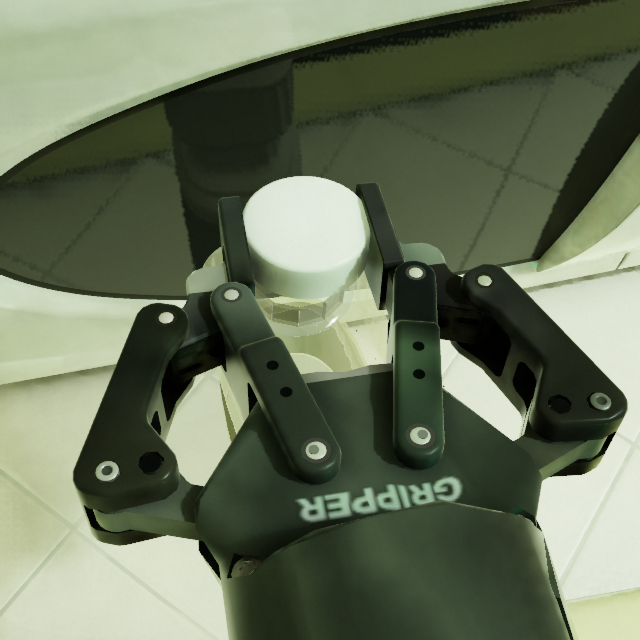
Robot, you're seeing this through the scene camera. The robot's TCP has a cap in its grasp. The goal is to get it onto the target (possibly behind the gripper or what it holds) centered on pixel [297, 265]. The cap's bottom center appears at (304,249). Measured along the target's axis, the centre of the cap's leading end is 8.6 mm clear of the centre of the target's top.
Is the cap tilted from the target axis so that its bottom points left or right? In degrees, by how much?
0.9° right
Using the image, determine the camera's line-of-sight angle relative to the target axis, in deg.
33.3
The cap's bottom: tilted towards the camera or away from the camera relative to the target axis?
Towards
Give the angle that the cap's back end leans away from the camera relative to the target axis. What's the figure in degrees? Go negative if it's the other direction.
6.9
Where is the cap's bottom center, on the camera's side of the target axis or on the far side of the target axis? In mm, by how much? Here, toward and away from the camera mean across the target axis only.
0.5 mm to the far side
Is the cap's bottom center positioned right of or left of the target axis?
Right
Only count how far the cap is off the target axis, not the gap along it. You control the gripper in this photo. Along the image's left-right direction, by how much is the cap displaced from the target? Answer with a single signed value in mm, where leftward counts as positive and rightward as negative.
-2.1 mm
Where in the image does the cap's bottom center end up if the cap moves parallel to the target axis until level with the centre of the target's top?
(303,264)
